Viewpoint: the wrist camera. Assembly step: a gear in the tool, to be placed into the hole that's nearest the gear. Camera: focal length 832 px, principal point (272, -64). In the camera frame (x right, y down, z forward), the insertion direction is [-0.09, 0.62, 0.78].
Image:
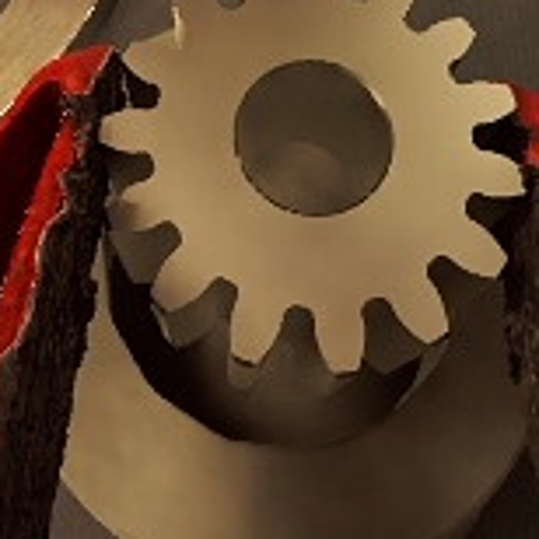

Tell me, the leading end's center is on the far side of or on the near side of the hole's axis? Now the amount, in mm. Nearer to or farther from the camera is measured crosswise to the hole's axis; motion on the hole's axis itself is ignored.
Far side, 1 mm

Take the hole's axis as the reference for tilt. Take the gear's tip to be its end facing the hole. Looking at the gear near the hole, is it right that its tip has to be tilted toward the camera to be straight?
Yes

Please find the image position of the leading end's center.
(294, 202)

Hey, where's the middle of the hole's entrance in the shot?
(284, 240)

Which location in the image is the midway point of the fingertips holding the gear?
(299, 113)

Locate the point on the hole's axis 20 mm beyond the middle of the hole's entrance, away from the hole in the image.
(302, 182)

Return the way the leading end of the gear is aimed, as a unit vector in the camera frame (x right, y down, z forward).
[-0.05, 0.53, 0.84]

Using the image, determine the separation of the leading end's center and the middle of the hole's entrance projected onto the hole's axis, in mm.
12 mm

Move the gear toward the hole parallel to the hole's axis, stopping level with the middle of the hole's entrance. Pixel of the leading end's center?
(284, 234)
